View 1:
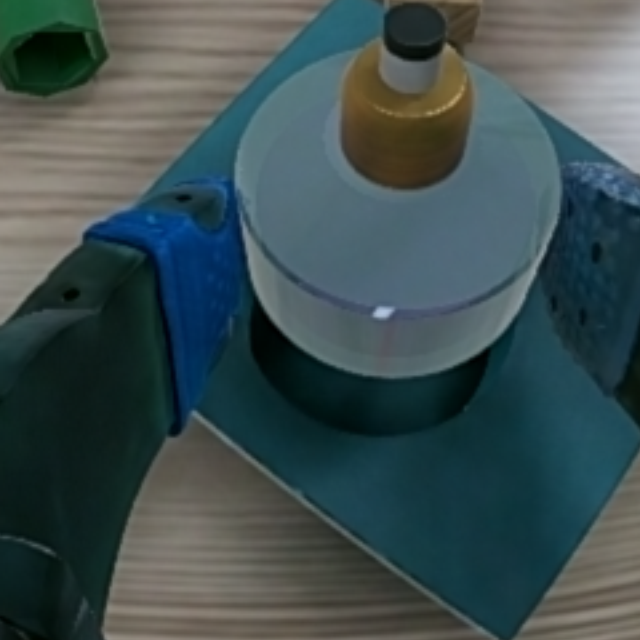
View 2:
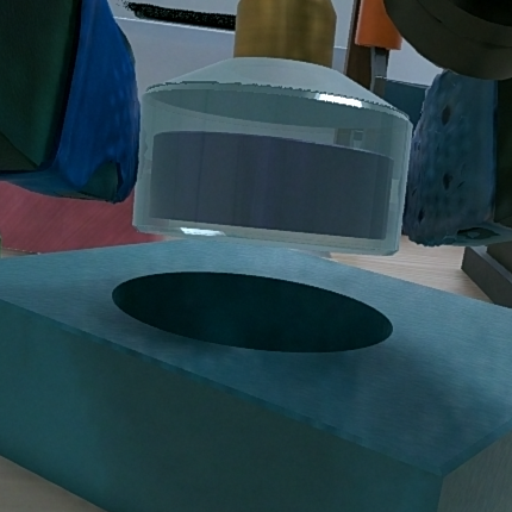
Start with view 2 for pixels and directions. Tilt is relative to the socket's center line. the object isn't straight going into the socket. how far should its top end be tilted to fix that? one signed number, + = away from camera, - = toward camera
-9°
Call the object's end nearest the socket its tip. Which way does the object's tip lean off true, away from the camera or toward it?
Toward
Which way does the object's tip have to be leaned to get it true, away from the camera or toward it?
Away
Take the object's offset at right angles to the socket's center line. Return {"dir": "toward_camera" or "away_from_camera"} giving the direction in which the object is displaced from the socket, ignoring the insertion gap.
{"dir": "away_from_camera"}
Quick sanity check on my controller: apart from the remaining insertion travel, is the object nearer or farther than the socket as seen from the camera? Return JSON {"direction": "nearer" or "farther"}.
{"direction": "farther"}
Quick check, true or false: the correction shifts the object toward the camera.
True
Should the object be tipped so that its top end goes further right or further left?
right
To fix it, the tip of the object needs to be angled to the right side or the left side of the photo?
It needs to be angled to the left side.
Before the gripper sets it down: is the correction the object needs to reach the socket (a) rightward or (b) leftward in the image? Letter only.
b
